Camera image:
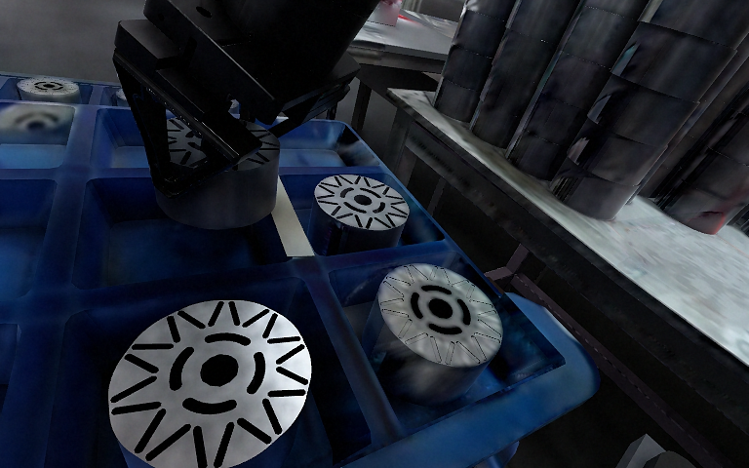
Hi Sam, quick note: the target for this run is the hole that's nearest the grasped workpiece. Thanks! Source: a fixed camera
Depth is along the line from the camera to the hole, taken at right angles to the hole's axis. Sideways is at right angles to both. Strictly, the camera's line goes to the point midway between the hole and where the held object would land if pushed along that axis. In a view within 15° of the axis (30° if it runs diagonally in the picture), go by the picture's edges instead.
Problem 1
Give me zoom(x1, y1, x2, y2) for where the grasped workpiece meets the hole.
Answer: zoom(50, 48, 470, 468)
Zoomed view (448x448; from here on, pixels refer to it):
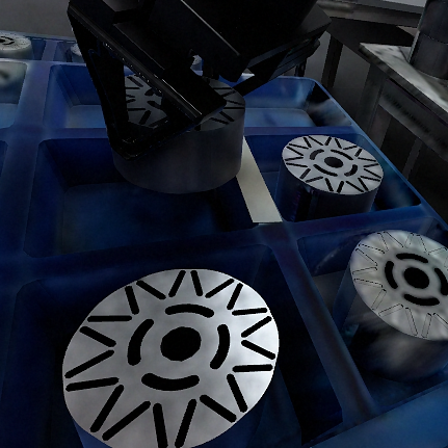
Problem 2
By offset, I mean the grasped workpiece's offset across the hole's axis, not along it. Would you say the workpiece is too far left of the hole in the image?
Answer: No
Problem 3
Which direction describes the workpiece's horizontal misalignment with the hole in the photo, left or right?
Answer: Right
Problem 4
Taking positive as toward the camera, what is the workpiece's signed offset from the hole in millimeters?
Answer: -19.6 mm
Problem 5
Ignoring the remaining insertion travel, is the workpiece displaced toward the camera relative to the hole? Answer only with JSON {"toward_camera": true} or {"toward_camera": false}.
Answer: {"toward_camera": false}
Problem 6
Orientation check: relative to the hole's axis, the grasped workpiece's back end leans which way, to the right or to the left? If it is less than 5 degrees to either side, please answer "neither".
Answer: neither
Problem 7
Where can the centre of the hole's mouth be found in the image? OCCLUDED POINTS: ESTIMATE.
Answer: (146, 182)
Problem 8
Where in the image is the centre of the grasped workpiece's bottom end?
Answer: (181, 156)
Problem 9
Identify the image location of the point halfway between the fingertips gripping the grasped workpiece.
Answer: (171, 126)
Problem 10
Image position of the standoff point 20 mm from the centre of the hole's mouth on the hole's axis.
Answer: (144, 153)
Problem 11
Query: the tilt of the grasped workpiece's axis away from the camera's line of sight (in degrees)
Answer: 56
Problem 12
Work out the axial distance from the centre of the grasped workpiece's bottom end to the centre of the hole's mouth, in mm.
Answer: 4.8
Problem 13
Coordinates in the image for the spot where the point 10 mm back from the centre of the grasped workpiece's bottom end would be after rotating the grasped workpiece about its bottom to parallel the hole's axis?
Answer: (181, 143)
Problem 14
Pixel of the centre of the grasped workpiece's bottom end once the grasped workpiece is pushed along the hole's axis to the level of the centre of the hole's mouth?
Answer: (181, 163)
